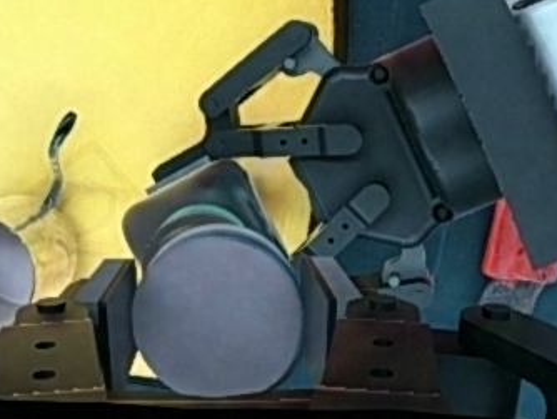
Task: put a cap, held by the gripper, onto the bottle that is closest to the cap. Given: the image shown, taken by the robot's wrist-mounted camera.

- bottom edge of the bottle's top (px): (196,337)
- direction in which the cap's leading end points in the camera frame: [0.00, -0.18, 0.98]
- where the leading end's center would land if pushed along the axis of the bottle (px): (221,279)
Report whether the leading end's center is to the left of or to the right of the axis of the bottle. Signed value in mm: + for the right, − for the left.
7.4
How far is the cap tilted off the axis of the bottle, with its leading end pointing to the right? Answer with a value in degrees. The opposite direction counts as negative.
-1
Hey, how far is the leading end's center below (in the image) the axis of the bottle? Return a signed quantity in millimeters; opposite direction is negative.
-1.8
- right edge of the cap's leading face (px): (298,302)
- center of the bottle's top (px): (196,285)
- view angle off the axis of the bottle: 13°
